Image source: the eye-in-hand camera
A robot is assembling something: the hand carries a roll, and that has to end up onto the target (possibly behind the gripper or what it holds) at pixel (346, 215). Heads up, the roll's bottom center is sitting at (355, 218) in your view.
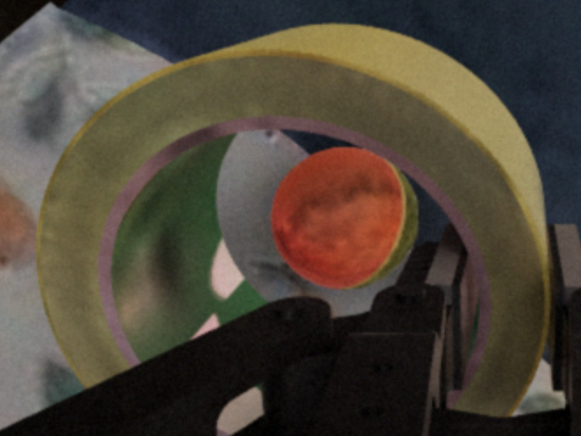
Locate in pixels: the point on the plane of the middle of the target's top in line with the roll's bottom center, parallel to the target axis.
(353, 221)
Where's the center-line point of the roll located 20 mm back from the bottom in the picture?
(334, 249)
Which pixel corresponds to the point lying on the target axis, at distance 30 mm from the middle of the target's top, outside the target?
(347, 211)
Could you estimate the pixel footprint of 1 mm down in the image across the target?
3.2
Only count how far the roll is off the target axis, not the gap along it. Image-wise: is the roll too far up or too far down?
Too far down
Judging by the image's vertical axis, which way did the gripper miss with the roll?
Down
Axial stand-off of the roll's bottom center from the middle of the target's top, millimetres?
Can't tell exactly when looking along the axis: about 12 to 34 mm. A look from the side would settle it.
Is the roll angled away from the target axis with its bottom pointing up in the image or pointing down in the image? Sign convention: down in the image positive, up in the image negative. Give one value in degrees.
-24
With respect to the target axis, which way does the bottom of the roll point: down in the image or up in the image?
Up
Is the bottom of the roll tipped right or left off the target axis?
Right
